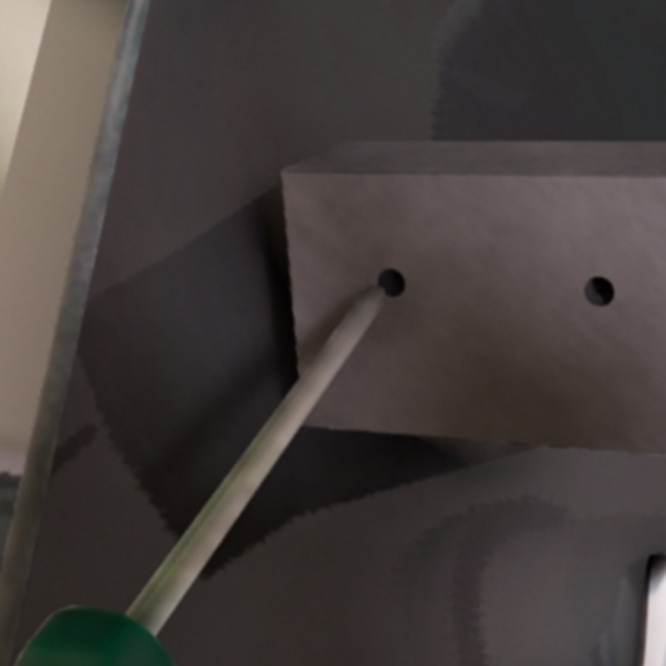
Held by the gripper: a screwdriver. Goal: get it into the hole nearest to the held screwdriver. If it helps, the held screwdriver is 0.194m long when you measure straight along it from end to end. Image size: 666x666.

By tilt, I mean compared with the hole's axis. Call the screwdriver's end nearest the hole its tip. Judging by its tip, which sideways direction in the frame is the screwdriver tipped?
Left

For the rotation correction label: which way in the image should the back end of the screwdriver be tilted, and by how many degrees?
Left, 3°

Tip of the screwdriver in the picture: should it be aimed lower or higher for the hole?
lower

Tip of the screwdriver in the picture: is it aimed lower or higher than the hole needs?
higher
